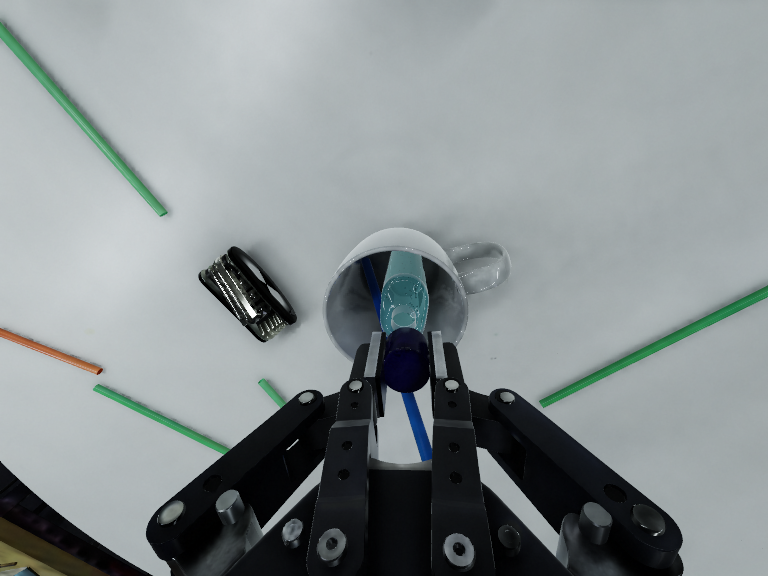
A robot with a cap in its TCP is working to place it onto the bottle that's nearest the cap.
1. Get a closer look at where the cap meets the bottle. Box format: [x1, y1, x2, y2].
[350, 270, 470, 390]
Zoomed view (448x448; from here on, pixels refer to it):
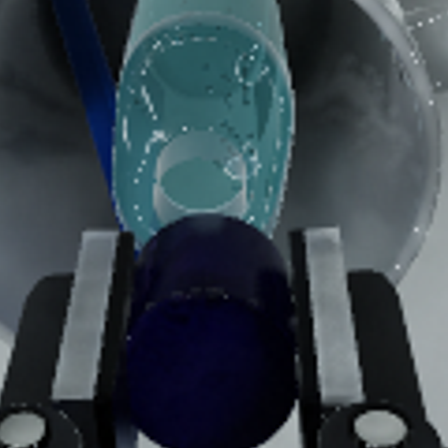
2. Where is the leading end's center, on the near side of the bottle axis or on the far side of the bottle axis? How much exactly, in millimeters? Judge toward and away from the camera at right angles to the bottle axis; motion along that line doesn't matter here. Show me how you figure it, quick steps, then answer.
Leading end at (210, 285), bottle at (203, 172)
Gap along the axis ≈ 34.2 mm
Pushed straight on, it lands at (212, 175)
Its miss has a component of 2.5 px to the far side
Scale that way ≈ 5.26 px/mm
Offset = 2.5 / 5.26 = 0.5 mm
=> 0.5 mm to the far side
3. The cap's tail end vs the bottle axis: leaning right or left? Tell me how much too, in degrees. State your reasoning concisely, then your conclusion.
Leading end at (210, 285)
20 mm back along its center line: (207, 354)
If it were straight, that would be at (208, 370)
The difference has a component of 1.4 px left
At about 7.86 px/mm, that's 1.4 / 7.86 = 0.2 mm
Its tail end leans asin(0.2 / 20) = 1° that way, so its leading end points right
=> 1° left
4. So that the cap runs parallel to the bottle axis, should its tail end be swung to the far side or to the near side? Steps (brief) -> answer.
Leading end at (210, 285)
20 mm back along its center line: (207, 354)
If it were straight, that would be at (208, 370)
The difference has a component of 15.2 px to the near side
At about 6.53 px/mm, that's 15.2 / 6.53 = 2.3 mm
Its tail end leans asin(2.3 / 20) = 7° that way, so its leading end points to the far side
=> Far side
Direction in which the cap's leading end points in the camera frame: [0.09, -0.27, 0.96]
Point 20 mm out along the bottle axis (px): (200, 232)
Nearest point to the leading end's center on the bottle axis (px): (198, 281)
